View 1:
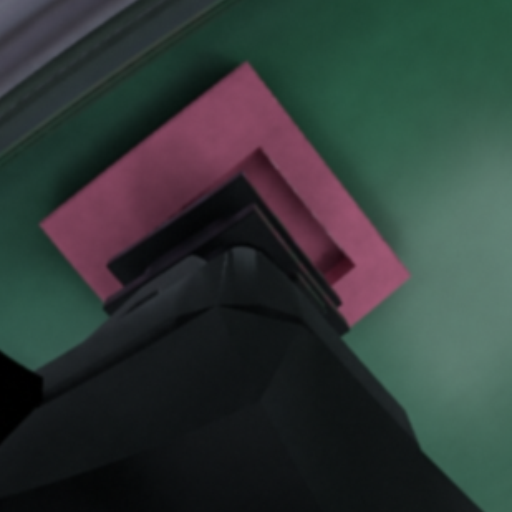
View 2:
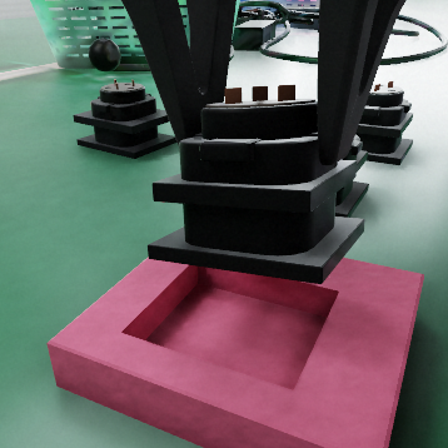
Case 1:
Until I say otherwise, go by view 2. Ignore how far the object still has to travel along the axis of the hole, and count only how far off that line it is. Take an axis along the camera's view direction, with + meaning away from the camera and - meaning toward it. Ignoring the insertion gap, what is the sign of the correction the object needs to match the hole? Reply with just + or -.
-
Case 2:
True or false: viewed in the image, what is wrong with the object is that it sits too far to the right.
True
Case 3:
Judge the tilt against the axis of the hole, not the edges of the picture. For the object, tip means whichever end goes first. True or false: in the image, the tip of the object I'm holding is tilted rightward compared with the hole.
True
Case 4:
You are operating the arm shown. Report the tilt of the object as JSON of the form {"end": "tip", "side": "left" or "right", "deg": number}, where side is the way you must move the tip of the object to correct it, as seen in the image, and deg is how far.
{"end": "tip", "side": "left", "deg": 3}
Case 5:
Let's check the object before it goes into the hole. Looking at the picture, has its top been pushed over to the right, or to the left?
Left
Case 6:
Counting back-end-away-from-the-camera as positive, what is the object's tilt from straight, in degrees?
11 degrees
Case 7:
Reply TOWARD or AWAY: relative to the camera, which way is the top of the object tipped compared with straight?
AWAY
